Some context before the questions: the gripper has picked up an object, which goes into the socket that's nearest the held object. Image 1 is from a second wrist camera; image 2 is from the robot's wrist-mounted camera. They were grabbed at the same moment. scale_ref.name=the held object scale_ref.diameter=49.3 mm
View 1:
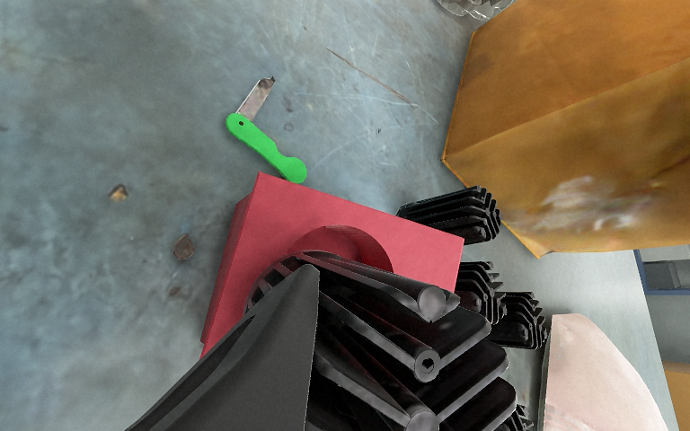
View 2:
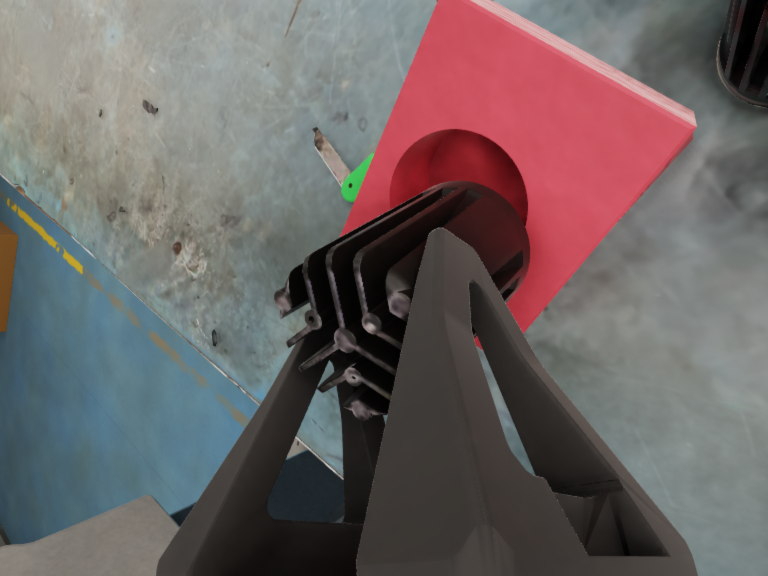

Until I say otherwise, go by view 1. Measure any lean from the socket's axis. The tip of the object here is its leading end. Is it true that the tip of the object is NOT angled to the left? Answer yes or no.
no
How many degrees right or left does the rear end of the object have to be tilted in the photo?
1.6° left.
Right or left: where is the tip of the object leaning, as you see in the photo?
left
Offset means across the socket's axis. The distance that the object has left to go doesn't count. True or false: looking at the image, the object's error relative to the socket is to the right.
False
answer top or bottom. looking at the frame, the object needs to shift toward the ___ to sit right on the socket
top
